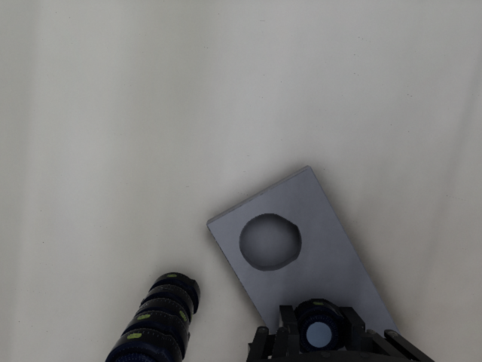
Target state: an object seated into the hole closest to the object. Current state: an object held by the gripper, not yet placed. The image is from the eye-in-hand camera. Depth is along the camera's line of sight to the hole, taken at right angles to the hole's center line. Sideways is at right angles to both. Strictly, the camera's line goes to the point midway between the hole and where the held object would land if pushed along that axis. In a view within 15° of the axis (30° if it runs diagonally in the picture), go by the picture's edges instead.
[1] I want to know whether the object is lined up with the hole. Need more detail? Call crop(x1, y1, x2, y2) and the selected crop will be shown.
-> crop(220, 222, 360, 362)
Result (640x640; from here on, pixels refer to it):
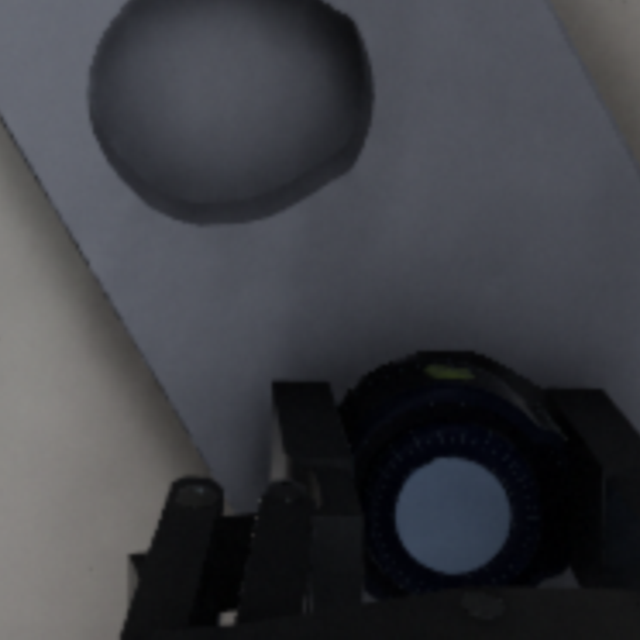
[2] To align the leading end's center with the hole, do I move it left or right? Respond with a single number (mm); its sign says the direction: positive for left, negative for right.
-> -0.9
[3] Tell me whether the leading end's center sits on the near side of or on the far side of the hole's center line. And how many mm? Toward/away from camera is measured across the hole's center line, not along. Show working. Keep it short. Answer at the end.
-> Leading end at (438, 469), hole at (447, 474)
Gap along the axis ≈ 3.3 mm
Pushed straight in, it lands at (432, 455)
Its miss has a component of 23.0 px to the near side
Scale that way ≈ 7.14 px/mm
Offset = 23.0 / 7.14 = 3.2 mm
Answer: 3.2 mm to the near side
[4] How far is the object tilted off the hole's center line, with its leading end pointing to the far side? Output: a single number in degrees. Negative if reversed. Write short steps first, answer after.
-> If it were straight, the object would be seen about 34° from end-on
It's seen about 27° from end-on
Its rear end leans 34 - 27 = 7° to the near side, so its leading end points to the far side
Answer: 7
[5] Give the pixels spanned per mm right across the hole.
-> 7.7
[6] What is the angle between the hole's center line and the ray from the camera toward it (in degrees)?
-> 34
